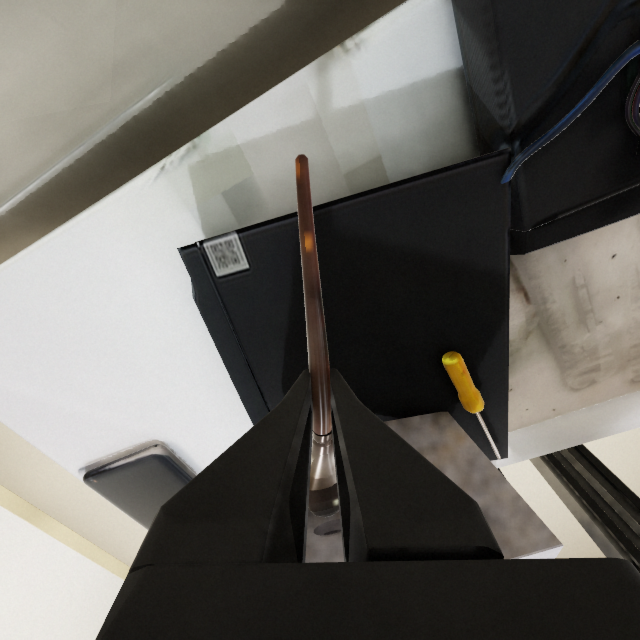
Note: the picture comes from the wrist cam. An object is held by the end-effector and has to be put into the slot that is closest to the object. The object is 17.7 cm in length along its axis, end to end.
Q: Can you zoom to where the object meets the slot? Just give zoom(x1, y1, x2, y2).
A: zoom(230, 410, 390, 570)
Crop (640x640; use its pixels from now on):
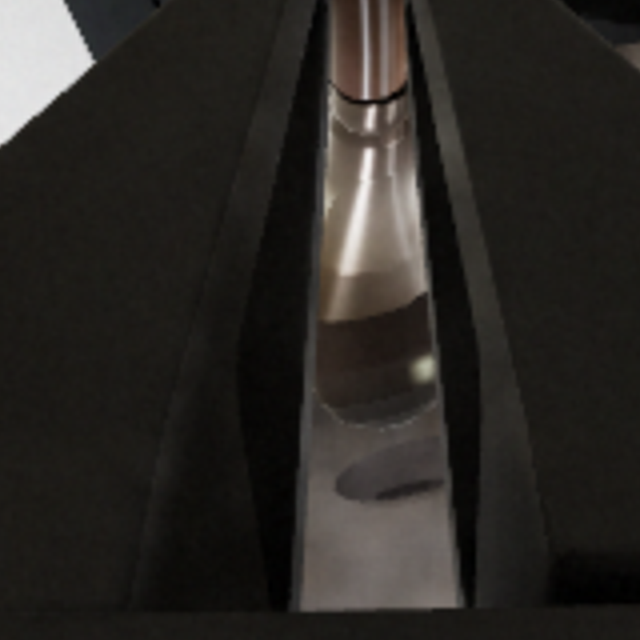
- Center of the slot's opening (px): [410, 467]
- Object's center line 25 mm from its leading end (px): [388, 314]
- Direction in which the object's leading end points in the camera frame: [0.05, 0.90, 0.43]
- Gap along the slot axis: 4.4 mm
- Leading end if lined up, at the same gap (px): [410, 449]
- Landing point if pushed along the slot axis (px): [396, 440]
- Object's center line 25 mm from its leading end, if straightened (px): [393, 311]
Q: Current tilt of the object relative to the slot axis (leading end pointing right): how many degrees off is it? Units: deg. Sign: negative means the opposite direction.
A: 2
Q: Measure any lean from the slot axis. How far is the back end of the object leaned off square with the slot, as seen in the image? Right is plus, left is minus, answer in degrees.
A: -2°
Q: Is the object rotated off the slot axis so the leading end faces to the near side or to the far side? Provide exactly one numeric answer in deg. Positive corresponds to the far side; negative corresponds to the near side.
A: 1
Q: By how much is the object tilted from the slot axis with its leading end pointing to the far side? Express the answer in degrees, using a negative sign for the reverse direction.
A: 1
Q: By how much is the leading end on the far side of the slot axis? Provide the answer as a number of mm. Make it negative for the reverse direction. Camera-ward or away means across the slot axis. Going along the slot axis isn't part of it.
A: 3.5
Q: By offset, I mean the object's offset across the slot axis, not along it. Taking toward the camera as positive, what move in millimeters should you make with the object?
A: 3.5 mm
